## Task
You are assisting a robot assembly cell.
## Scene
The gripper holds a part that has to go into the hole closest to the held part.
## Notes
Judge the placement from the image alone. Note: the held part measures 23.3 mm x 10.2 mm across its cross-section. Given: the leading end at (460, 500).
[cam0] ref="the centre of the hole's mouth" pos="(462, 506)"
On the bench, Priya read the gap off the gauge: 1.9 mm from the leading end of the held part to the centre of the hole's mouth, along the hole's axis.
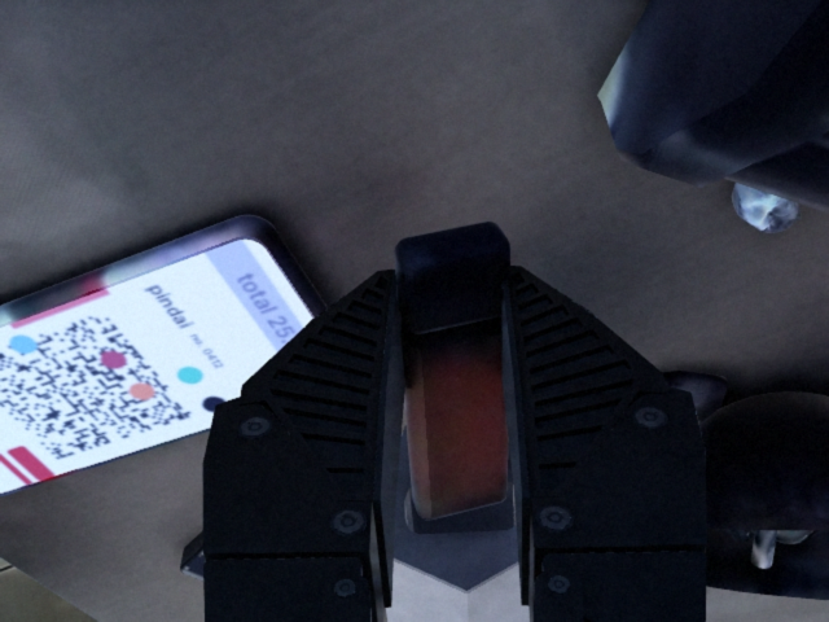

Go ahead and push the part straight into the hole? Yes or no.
No. Roll the part 14 degrees clockwise, as seen from its back end. Then slide it straight in.
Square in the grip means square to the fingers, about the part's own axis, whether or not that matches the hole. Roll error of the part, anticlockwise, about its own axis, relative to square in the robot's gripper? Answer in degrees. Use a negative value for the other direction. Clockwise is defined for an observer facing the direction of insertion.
16
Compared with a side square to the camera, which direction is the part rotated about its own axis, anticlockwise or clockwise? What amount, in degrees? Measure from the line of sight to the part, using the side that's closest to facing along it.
Anticlockwise, 16 degrees
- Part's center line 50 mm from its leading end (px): (455, 355)
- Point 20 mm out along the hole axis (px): (459, 454)
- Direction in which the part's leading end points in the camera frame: [0.05, 0.75, 0.66]
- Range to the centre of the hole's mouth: 24.8 cm
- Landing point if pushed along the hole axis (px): (460, 505)
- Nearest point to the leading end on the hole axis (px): (461, 501)
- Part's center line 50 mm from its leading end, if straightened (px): (451, 358)
